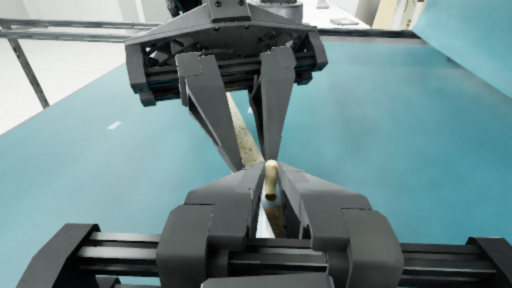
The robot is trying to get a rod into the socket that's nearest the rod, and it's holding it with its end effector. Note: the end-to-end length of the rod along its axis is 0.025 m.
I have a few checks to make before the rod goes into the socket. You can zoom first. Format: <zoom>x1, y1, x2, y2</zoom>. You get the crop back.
<zoom>220, 140, 320, 240</zoom>
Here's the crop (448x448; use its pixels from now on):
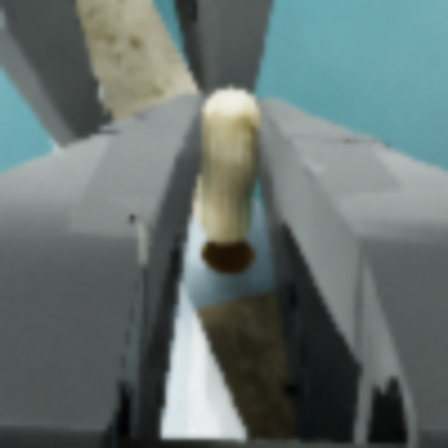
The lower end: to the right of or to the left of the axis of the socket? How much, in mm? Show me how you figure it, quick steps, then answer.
Lower end at [225, 228], socket at [227, 254]
Gap along the axis ≈ 0.3 mm
Pushed straight in, it lands at [225, 230]
Its miss has a component of 3.7 px to the left
Scale that way ≈ 6.68 px/mm
Offset = 3.7 / 6.68 = 0.6 mm
Answer: 0.6 mm left
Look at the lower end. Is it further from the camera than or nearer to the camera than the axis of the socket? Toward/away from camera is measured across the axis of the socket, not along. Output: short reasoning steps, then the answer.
Lower end at [225, 228], socket at [227, 254]
Gap along the axis ≈ 0.3 mm
Pushed straight in, it lands at [225, 230]
Its miss has a component of 23.5 px further from the camera
Scale that way ≈ 4.85 px/mm
Offset = 23.5 / 4.85 = 4.8 mm
Answer: Further
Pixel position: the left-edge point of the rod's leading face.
[198, 227]
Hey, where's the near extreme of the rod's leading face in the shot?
[224, 248]
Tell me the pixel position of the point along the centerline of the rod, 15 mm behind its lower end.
[229, 155]
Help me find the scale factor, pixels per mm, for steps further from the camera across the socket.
5.0
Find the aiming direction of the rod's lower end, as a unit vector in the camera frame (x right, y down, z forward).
[-0.01, 0.81, 0.59]
